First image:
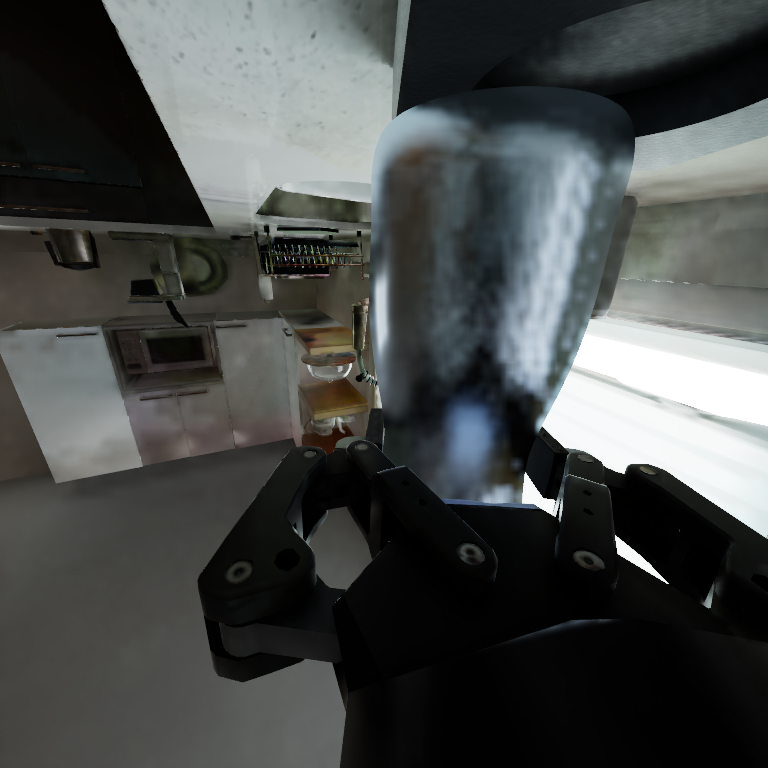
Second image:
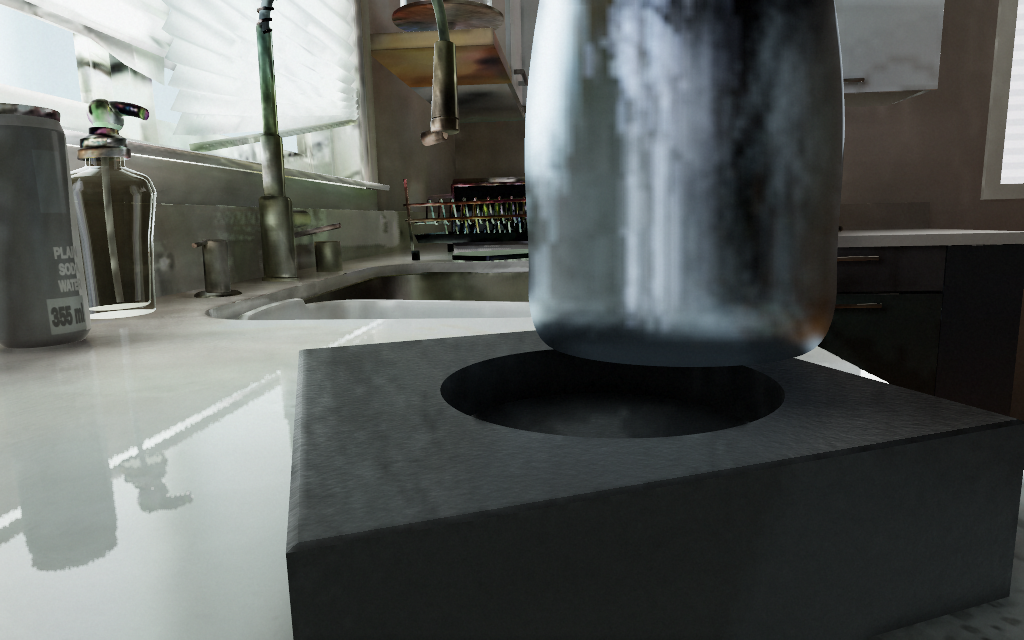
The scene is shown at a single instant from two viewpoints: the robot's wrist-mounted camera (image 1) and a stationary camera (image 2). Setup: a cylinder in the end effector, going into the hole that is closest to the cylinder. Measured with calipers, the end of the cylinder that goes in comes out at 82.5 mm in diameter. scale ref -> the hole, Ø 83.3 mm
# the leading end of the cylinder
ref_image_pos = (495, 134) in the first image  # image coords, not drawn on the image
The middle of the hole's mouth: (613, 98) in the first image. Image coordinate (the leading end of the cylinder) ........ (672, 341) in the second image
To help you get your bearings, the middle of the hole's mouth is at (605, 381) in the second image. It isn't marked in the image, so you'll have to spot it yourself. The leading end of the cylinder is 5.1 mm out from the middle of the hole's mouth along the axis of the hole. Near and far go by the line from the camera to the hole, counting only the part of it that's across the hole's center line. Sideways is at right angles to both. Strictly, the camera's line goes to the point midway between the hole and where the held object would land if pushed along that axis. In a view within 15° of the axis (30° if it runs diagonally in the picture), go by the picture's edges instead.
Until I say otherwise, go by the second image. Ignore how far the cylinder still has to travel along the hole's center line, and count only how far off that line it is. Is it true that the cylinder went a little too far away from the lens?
Yes
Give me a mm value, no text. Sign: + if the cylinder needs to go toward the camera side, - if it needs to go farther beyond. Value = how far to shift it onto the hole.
26.8
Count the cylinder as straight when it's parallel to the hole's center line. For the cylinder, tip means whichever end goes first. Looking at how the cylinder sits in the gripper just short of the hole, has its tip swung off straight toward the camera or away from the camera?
Its tip has swung 2° toward the camera.
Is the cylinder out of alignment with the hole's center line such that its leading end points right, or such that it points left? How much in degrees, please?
0°
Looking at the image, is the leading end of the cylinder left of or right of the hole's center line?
right
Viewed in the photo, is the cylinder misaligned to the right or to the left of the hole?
Right
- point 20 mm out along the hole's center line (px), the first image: (594, 179)
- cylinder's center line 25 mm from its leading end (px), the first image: (483, 217)
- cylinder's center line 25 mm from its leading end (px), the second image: (673, 254)
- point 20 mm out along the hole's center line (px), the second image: (605, 302)
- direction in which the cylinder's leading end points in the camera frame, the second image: [0.03, 0.99, 0.13]
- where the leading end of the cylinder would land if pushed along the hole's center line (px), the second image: (672, 359)
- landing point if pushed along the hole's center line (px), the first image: (497, 115)
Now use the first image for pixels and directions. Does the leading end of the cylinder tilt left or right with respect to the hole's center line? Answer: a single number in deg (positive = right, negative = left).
1
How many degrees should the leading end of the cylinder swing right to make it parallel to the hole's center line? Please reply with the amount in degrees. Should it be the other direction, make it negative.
-1
